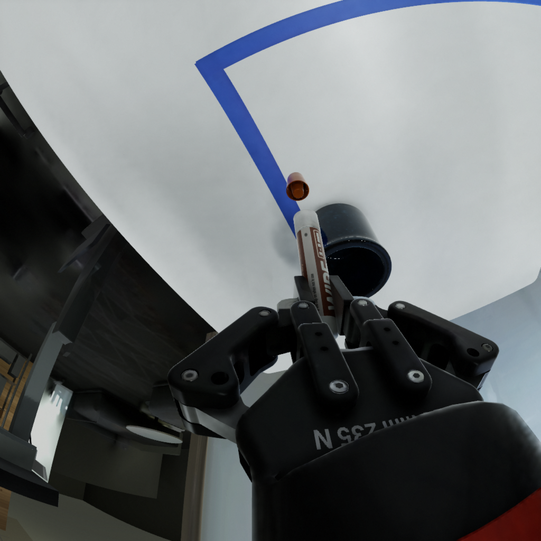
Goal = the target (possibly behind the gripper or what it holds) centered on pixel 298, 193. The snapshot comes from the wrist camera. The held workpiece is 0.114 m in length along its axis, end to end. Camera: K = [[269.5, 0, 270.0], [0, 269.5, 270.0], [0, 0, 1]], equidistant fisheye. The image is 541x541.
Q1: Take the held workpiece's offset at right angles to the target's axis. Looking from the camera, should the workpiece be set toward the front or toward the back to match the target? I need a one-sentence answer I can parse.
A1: It should be set toward the front.

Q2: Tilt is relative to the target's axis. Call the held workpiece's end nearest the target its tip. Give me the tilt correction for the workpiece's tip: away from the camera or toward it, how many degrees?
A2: Away from the camera, 16°

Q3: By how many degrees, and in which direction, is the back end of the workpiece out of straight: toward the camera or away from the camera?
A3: 16°, away from the camera

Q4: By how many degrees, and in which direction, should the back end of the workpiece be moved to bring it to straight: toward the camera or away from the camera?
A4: 16°, toward the camera

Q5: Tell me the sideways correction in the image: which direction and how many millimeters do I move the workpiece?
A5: Left, 2.1 mm
